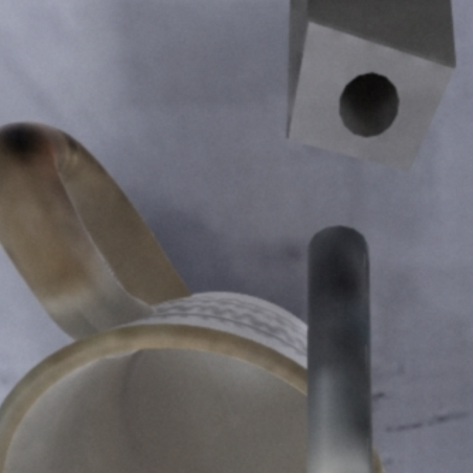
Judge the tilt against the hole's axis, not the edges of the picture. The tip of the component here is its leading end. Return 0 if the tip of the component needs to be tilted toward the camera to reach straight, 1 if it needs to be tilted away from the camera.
1
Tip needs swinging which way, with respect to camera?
Away from the camera.
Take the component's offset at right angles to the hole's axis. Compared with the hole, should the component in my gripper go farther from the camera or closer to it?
It should go farther from the camera.
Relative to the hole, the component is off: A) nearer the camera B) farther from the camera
A
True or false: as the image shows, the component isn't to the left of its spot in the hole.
False
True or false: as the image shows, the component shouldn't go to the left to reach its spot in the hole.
True
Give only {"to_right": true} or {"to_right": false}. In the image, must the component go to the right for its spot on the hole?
{"to_right": true}
